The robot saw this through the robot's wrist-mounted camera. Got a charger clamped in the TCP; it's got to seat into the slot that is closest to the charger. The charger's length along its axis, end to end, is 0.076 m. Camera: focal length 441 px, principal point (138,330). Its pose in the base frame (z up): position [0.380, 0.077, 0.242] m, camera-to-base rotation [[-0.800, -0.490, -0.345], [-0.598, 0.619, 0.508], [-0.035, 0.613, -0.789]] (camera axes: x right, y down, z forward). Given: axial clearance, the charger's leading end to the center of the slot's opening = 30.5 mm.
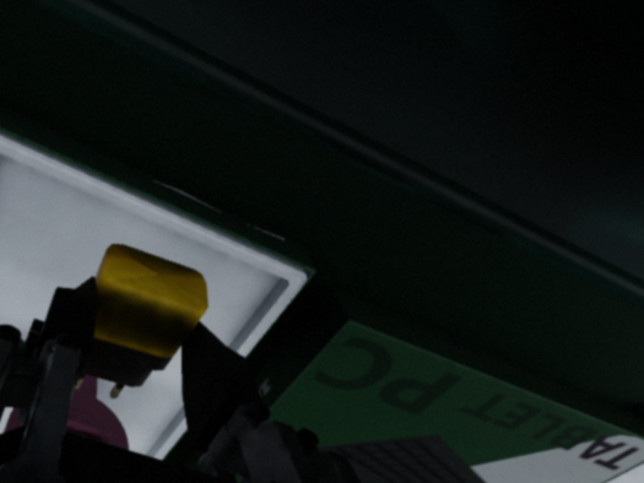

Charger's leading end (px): (93,392)
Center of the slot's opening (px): (70,435)
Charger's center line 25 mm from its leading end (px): (111,360)
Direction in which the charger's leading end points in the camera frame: [-0.36, 0.62, 0.69]
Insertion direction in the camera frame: [-0.39, 0.72, 0.57]
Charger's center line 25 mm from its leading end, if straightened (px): (113,354)
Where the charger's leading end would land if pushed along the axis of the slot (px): (73,431)
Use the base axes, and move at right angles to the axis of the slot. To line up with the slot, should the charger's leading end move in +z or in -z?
+z
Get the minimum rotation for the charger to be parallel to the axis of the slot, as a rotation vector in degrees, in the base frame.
[8, 2, -1]
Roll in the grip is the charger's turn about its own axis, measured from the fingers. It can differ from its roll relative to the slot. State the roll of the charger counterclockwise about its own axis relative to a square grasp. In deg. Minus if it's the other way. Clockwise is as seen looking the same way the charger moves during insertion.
3
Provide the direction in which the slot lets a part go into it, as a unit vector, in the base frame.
[-0.23, 0.97, 0.00]
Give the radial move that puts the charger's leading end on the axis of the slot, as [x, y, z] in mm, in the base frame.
[0.7, 0.2, 2.9]
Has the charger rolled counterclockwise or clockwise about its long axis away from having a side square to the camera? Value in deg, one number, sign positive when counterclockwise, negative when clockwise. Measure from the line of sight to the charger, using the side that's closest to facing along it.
17
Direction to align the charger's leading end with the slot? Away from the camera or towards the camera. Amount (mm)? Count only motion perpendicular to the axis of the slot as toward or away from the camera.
2.9 mm towards
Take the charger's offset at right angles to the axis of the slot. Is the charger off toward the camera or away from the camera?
away from the camera
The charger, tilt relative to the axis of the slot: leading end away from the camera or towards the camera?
Away
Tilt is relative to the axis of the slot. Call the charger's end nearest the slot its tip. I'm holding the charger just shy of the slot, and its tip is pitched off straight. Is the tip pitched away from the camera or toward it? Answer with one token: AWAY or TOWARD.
AWAY
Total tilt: 9°
